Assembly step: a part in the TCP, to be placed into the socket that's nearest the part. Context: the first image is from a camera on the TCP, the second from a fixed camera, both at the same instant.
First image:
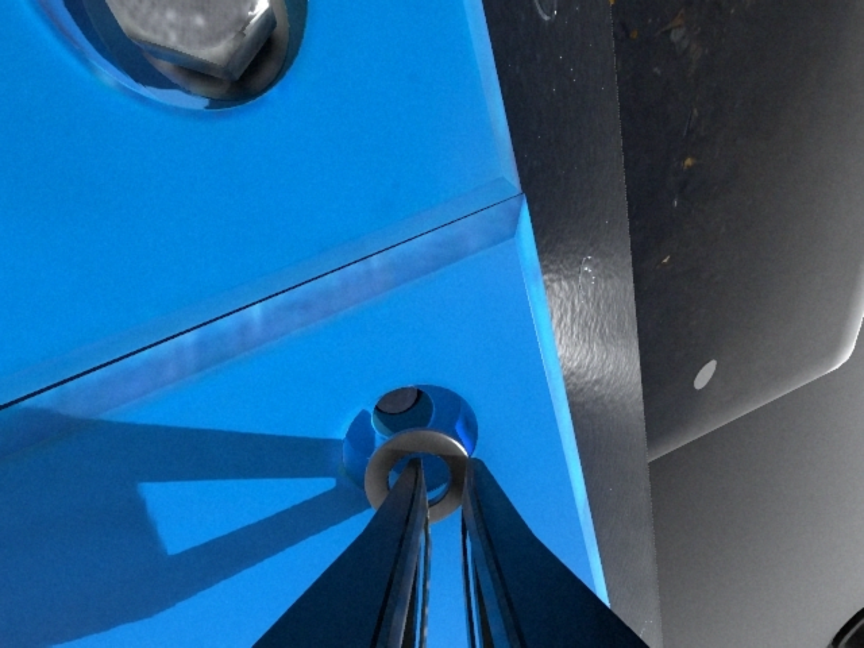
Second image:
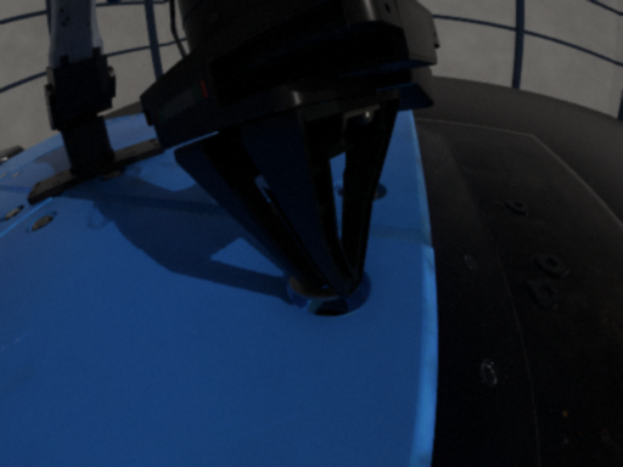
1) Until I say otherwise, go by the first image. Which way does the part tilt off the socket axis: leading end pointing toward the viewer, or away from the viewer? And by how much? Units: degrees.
10.4° away
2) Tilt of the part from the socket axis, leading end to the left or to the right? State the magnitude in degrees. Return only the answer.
6.3° right
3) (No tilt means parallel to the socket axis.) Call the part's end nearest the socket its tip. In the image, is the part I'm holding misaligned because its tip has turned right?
Yes
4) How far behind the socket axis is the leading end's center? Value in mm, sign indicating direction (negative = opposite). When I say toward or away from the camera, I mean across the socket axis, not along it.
5.6
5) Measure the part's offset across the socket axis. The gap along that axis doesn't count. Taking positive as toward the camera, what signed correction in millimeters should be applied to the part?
+5.6 mm
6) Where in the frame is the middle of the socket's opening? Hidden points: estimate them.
(413, 445)
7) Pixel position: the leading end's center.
(418, 475)
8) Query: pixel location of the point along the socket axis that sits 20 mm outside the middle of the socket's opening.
(431, 502)
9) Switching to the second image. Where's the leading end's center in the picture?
(322, 282)
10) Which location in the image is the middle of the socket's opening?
(329, 284)
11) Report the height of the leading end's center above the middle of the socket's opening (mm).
5.6
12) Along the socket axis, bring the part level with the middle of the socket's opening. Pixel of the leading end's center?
(322, 291)
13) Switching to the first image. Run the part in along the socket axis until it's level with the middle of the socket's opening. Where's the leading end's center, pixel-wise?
(414, 460)
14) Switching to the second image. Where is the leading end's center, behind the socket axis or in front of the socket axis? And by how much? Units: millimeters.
4.9 mm in front
